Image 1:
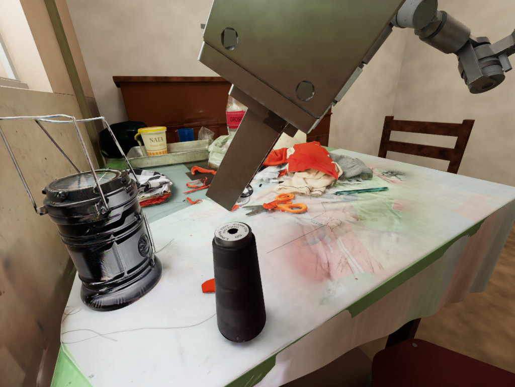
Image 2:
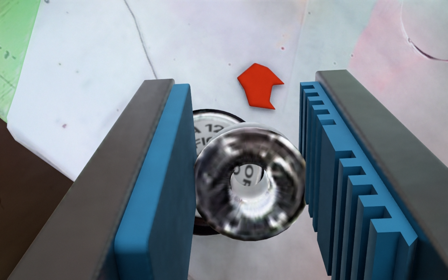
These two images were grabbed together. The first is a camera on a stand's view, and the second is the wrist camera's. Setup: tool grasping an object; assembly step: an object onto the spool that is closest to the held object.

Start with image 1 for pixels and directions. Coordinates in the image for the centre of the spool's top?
(233, 231)
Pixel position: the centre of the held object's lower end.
(237, 197)
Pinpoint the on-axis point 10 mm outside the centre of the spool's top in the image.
(232, 221)
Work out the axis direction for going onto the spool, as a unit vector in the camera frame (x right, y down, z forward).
[0.03, 0.92, 0.40]
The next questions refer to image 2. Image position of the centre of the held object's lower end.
(248, 171)
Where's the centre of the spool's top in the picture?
(208, 167)
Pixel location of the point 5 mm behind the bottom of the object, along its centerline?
(249, 178)
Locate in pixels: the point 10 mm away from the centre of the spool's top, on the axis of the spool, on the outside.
(210, 164)
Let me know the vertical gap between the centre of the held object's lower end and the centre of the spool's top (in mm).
30 mm
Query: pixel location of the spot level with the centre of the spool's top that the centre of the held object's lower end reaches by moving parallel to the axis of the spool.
(235, 179)
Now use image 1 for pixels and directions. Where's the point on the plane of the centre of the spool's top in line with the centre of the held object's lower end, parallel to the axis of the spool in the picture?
(239, 227)
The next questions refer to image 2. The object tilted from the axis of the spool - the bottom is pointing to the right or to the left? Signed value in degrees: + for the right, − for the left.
+6
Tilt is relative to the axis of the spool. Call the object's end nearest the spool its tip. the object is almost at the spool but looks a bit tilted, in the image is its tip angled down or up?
its tip is angled up.
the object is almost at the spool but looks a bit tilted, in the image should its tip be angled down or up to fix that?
its tip should be angled down.
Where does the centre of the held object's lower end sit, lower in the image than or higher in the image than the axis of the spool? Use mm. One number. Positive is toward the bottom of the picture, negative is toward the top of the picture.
+3
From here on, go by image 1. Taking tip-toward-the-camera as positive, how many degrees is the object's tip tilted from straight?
-15 degrees
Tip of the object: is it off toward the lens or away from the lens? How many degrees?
Away from the lens, 15°
